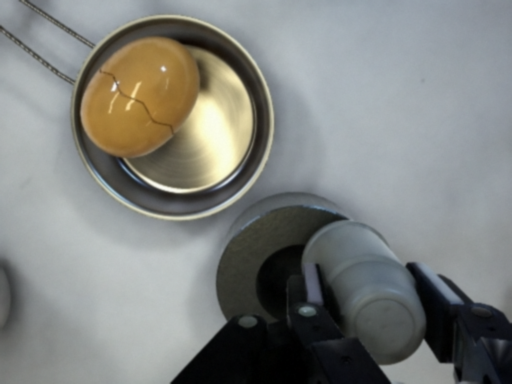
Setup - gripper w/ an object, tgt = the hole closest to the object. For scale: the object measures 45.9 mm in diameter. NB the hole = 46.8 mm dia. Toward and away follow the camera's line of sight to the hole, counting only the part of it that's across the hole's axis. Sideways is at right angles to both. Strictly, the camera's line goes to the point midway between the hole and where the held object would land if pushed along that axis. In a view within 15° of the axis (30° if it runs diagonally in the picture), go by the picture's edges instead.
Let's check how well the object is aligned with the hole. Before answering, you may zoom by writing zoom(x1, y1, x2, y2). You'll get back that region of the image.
zoom(202, 74, 512, 384)
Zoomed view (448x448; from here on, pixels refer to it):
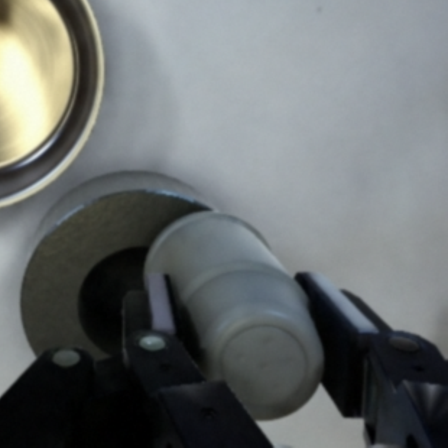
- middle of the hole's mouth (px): [140, 305]
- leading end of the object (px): [208, 273]
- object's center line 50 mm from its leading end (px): [240, 329]
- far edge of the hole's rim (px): [162, 357]
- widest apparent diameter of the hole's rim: 126 px
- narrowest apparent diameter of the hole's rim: 114 px
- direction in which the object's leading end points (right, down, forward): [0.06, -0.11, 0.99]
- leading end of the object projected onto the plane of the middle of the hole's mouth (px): [205, 268]
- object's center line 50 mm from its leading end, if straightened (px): [254, 352]

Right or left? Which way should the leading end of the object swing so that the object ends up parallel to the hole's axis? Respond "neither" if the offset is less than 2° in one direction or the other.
neither

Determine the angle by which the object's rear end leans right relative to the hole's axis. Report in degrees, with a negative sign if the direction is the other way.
-1.2

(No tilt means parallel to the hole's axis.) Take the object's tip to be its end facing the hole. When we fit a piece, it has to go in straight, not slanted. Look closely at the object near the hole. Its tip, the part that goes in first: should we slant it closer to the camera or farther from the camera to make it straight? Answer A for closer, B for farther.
A

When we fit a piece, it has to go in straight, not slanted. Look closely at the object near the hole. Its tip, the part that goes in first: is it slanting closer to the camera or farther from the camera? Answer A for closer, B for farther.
B

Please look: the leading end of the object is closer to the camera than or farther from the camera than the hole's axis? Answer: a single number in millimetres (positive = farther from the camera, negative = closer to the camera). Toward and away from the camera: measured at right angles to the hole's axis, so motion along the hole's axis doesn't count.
-4.6

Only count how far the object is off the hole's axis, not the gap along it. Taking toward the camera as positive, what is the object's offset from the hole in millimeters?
4.6 mm
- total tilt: 8.8°
